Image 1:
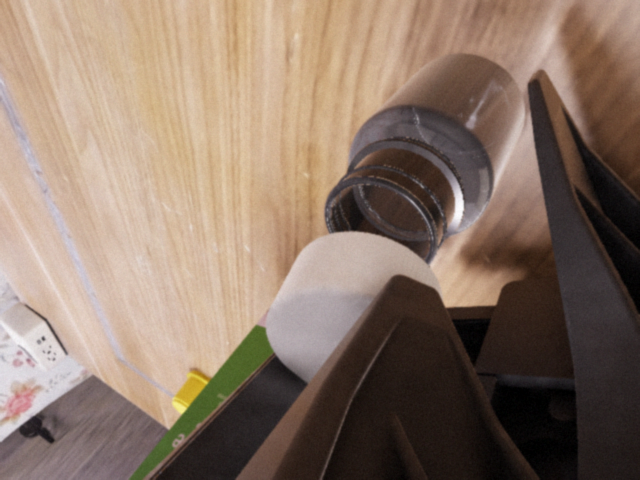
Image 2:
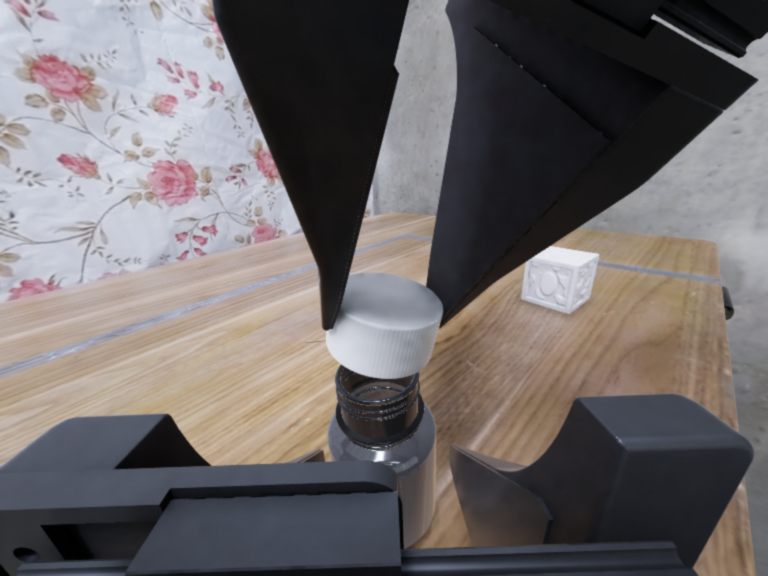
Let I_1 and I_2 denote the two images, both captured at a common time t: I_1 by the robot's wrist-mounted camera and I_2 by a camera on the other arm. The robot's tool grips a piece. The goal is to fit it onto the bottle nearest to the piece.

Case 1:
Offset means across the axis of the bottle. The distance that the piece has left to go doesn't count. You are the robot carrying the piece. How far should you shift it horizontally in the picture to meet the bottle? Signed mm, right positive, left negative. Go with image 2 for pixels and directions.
-2 mm

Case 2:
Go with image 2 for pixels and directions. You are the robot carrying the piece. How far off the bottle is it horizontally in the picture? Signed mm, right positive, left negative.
+2 mm

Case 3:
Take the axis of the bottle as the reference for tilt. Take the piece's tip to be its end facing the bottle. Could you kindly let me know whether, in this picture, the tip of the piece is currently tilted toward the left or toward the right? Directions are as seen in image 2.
The tip is tilted toward the left.

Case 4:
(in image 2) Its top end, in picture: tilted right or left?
right

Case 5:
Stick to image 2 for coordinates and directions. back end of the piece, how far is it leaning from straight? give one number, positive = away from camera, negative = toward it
-4°

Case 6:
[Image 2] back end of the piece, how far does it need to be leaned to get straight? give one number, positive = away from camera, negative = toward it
+4°

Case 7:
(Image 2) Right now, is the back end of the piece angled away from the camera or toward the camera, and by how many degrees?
Toward the camera, 4 degrees

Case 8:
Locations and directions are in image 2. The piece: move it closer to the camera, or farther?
Farther

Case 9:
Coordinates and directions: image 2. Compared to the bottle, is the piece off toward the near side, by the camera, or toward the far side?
Toward the near side, 6 mm.

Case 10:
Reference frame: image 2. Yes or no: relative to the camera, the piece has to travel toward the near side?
No
